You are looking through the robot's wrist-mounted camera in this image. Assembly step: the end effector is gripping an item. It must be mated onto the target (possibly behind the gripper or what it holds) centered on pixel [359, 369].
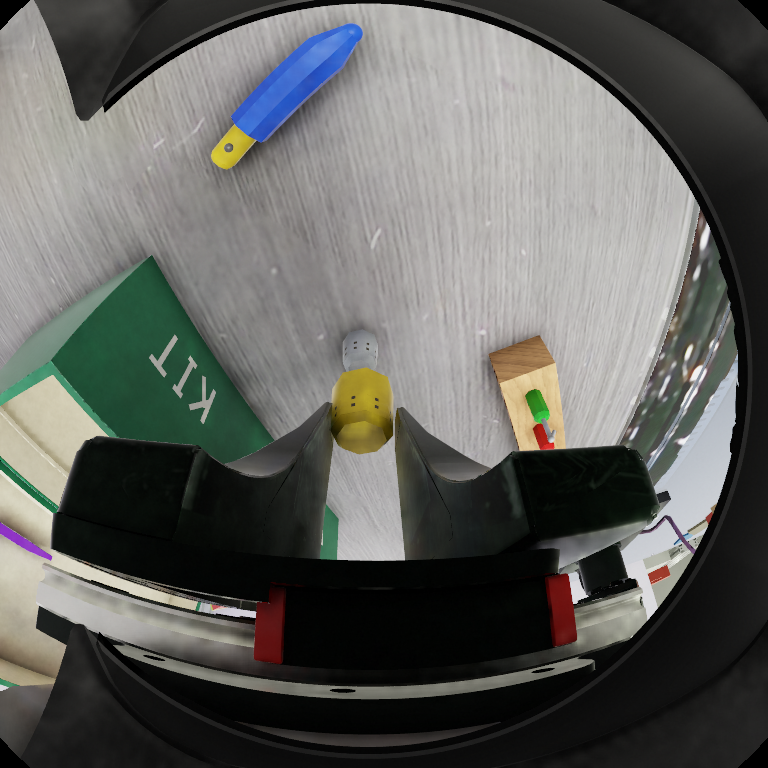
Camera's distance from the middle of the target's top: 17.7 cm
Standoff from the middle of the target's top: 20.0 mm
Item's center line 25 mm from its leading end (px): [361, 432]

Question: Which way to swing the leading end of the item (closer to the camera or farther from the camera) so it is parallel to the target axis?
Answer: Closer
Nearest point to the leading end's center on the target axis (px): [358, 397]
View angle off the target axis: 41°
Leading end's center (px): [362, 391]
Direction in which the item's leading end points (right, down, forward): [-0.03, -0.63, 0.77]

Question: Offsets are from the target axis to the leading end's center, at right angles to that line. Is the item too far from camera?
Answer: No
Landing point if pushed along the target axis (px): [363, 362]
